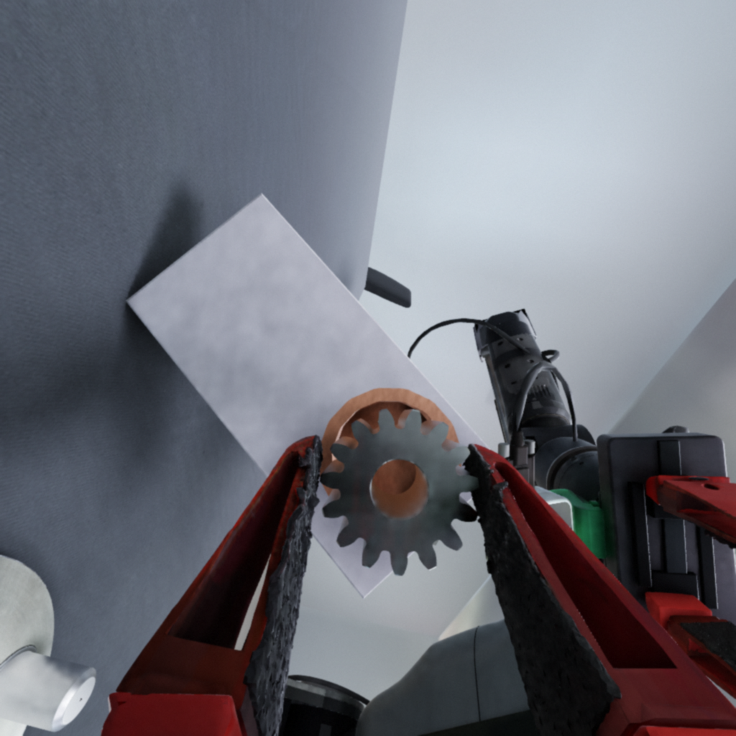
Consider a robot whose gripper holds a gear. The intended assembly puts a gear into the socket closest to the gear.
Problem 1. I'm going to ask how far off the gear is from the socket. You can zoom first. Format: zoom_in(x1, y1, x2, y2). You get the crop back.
zoom_in(230, 370, 480, 620)
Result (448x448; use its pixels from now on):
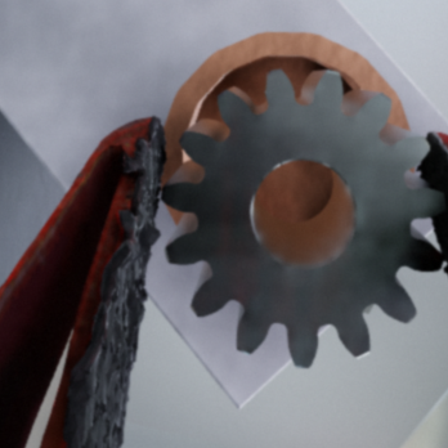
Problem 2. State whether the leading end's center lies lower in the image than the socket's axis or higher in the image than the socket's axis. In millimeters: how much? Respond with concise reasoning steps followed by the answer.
Leading end at (293, 181), socket at (286, 159)
Gap along the axis ≈ 10.1 mm
Pushed straight in, it lands at (290, 170)
Its miss has a component of 11.3 px down in the image
Scale that way ≈ 4.91 px/mm
Offset = 11.3 / 4.91 = 2.3 mm
Answer: lower, 2.3 mm
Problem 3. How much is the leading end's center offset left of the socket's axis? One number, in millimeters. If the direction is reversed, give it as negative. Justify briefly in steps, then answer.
Leading end at (293, 181), socket at (286, 159)
Gap along the axis ≈ 10.1 mm
Pushed straight in, it lands at (290, 170)
Its miss has a component of 3.6 px right
Scale that way ≈ 4.78 px/mm
Offset = 3.6 / 4.78 = 0.8 mm
Answer: -0.8
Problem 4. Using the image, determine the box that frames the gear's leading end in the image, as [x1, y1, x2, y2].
[183, 70, 404, 299]
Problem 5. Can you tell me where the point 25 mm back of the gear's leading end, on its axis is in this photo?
(303, 212)
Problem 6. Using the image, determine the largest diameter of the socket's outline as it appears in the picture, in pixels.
214 px
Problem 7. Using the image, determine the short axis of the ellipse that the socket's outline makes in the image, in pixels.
208 px
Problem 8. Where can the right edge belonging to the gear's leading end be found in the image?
(405, 181)
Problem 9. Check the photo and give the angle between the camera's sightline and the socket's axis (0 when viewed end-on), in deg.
10°
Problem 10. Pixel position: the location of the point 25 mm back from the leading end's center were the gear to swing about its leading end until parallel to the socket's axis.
(304, 217)
